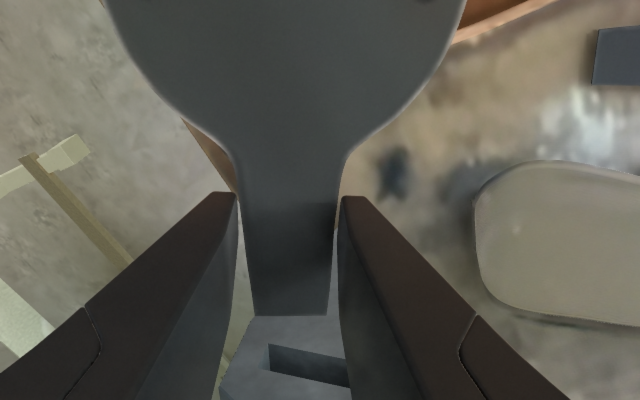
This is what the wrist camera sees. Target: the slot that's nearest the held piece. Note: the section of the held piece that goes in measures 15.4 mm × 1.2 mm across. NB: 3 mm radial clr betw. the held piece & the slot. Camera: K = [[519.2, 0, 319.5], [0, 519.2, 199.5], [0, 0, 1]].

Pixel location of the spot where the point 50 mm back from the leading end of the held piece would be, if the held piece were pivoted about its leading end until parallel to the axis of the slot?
(279, 70)
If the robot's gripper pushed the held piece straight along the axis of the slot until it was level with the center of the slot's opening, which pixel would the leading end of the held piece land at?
(293, 372)
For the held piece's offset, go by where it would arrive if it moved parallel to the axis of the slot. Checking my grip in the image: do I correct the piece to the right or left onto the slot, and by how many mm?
Right, 3 mm
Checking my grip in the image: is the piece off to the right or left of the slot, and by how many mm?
Left, 3 mm
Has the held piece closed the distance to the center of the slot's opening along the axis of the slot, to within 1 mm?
no
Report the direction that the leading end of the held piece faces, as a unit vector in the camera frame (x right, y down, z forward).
[-0.02, 0.82, 0.57]
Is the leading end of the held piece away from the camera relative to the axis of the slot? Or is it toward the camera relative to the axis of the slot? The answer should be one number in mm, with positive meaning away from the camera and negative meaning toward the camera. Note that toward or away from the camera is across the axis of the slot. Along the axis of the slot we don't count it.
-2
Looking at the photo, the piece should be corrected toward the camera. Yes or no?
No
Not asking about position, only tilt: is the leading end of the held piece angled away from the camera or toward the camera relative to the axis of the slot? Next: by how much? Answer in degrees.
away, 1 deg
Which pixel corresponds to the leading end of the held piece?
(290, 313)
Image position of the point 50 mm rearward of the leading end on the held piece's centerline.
(285, 72)
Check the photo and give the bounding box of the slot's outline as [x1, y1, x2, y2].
[257, 343, 358, 388]
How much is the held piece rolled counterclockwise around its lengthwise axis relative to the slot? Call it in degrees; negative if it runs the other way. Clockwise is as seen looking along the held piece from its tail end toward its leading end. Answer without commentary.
16
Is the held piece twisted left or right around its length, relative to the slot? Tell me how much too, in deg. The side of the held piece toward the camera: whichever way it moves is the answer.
right, 16 deg
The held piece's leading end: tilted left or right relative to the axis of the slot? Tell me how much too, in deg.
left, 1 deg
